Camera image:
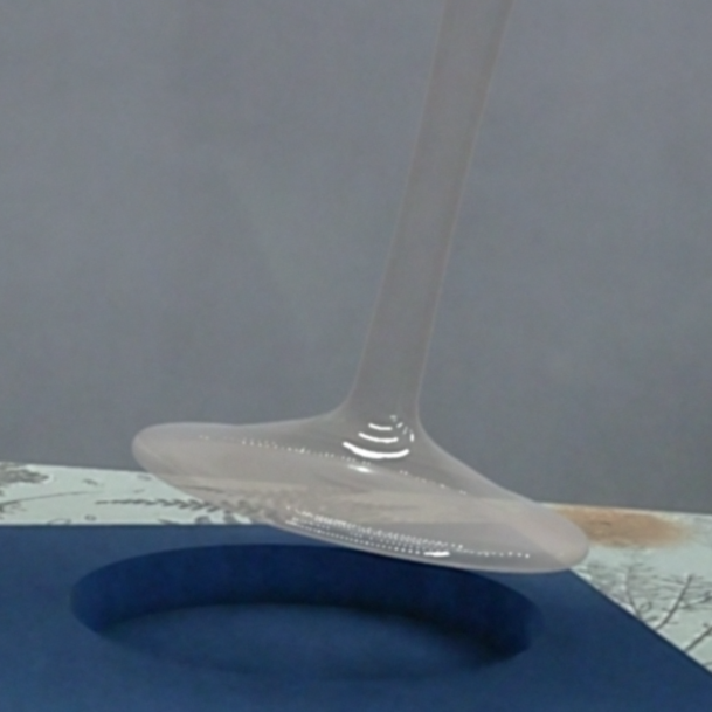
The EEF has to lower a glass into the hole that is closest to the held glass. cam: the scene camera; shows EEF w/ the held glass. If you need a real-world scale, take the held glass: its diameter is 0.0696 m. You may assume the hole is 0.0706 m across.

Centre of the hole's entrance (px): (308, 604)
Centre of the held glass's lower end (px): (359, 502)
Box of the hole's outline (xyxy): [69, 543, 543, 680]
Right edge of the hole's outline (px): (544, 618)
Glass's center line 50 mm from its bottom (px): (439, 169)
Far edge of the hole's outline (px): (314, 545)
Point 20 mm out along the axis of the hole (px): (315, 472)
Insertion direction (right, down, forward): [-0.06, 0.96, 0.26]
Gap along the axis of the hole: 14.6 mm
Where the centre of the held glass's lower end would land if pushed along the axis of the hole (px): (353, 596)
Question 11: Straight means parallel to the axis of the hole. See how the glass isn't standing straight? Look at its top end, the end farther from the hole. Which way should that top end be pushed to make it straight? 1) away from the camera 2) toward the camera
2
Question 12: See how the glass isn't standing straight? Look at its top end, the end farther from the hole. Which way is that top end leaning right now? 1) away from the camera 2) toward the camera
1
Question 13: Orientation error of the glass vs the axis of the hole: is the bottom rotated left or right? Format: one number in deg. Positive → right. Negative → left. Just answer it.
-10
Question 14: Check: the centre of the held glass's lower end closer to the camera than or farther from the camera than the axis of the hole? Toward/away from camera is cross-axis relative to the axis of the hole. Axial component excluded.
Farther
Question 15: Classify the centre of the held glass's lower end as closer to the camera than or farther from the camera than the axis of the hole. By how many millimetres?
Farther, 5.6 mm
